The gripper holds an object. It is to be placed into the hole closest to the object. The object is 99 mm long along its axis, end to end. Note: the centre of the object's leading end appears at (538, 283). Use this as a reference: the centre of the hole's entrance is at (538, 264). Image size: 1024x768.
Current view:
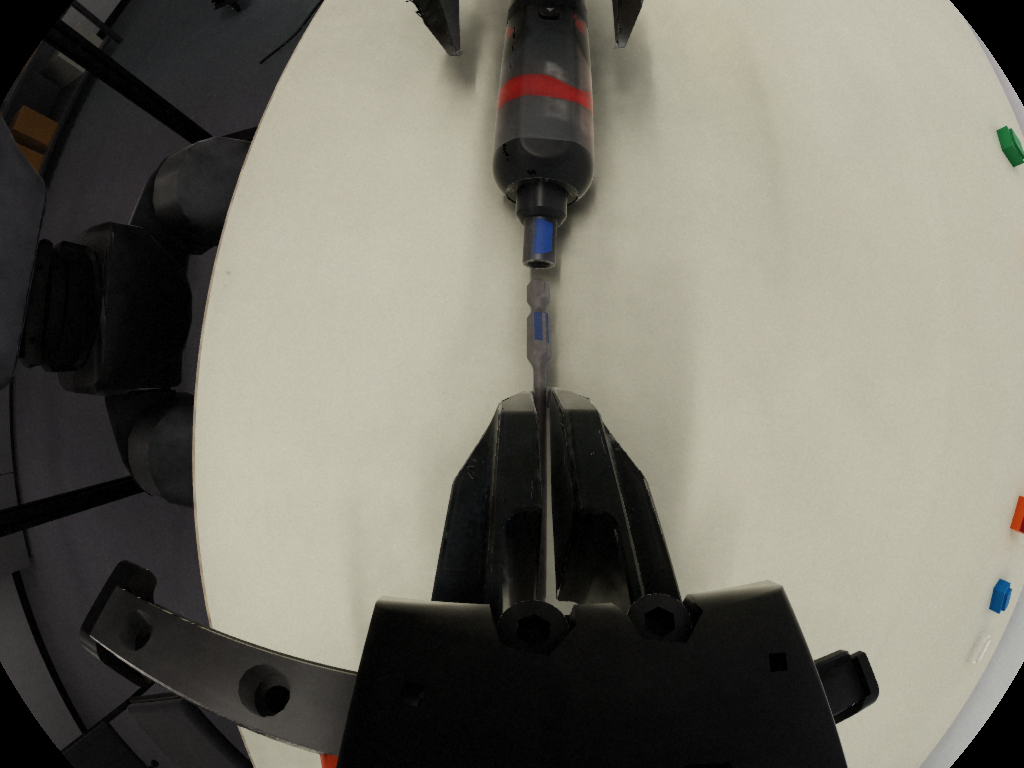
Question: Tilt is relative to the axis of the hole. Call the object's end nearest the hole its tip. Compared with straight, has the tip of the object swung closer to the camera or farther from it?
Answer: farther

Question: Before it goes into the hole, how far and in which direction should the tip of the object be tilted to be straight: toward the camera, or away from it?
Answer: 22° toward the camera

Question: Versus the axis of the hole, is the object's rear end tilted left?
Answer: no

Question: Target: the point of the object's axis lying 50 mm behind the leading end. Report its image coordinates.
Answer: (540, 444)

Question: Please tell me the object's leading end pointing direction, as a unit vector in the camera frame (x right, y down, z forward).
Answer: [0.02, -0.93, 0.37]

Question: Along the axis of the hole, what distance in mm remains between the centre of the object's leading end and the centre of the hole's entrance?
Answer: 6.3 mm

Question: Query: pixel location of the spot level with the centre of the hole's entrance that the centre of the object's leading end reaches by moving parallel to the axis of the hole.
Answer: (539, 264)

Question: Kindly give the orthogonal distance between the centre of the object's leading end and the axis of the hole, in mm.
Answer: 0.6 mm
